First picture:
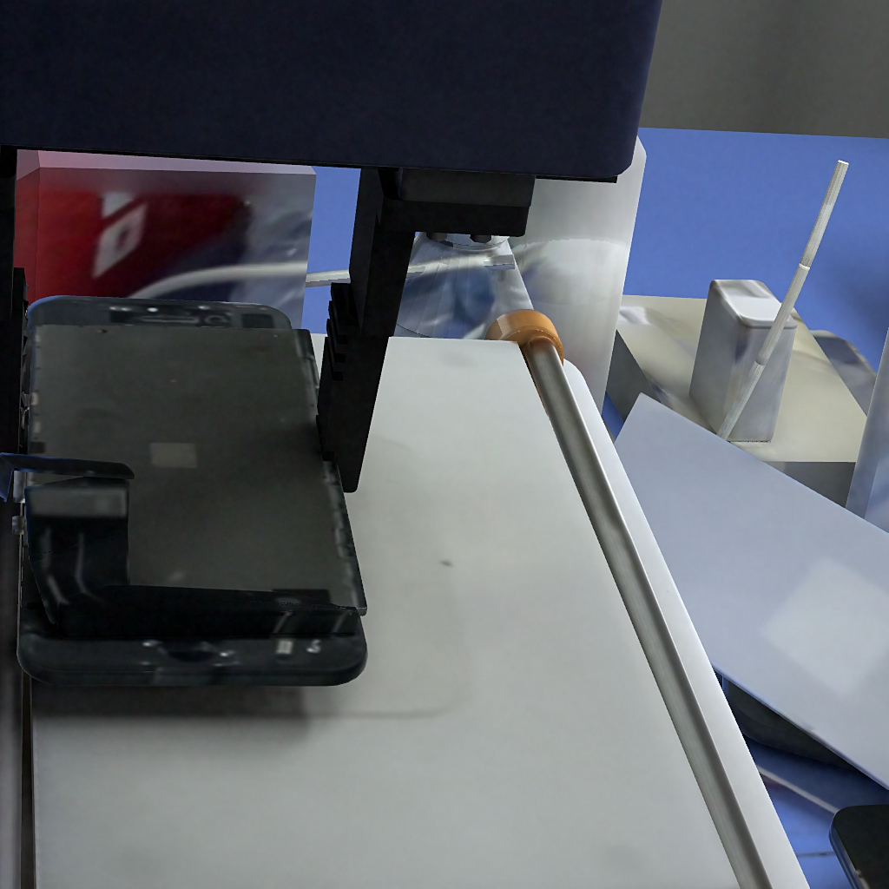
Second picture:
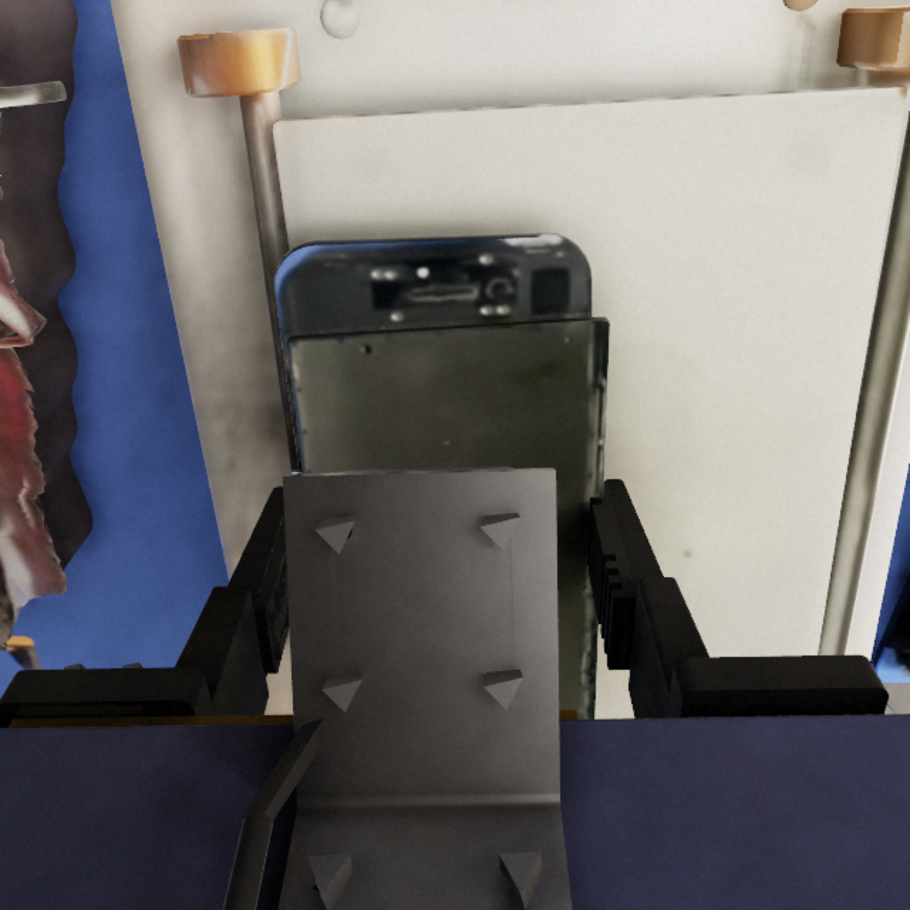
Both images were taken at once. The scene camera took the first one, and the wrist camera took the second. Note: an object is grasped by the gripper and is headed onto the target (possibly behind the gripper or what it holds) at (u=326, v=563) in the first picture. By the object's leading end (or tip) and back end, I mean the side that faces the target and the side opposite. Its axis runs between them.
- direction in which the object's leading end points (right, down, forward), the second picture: [0.01, -0.47, 0.88]
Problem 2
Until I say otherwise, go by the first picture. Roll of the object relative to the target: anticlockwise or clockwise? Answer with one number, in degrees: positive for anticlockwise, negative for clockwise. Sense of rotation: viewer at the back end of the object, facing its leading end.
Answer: -0.6
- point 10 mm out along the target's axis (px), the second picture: (587, 588)
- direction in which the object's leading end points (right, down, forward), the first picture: [-0.12, 0.85, 0.52]
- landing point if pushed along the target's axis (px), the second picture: (451, 519)
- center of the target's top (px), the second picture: (581, 562)
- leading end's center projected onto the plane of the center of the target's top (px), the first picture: (171, 526)
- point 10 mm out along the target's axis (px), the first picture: (331, 519)
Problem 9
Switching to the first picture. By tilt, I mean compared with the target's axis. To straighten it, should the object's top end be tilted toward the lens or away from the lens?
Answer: Away from the lens, 1.5 degrees.
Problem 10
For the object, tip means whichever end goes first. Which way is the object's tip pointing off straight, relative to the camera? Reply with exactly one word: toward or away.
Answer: away
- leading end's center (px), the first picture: (175, 477)
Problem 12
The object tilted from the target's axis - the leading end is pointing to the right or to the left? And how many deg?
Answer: left, 0.2 deg
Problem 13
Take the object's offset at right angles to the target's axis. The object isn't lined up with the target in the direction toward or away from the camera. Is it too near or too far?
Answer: Too far
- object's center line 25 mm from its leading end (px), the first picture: (183, 363)
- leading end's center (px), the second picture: (450, 546)
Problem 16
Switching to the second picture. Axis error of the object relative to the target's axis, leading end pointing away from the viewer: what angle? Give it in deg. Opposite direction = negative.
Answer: -1.5
